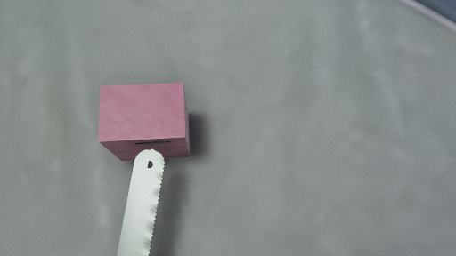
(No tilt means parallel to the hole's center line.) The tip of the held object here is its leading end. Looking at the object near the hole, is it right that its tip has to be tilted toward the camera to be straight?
No

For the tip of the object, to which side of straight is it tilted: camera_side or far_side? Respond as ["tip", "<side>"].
["tip", "camera_side"]

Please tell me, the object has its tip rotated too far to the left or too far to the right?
Too far to the right.

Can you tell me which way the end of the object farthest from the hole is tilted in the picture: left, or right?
Left
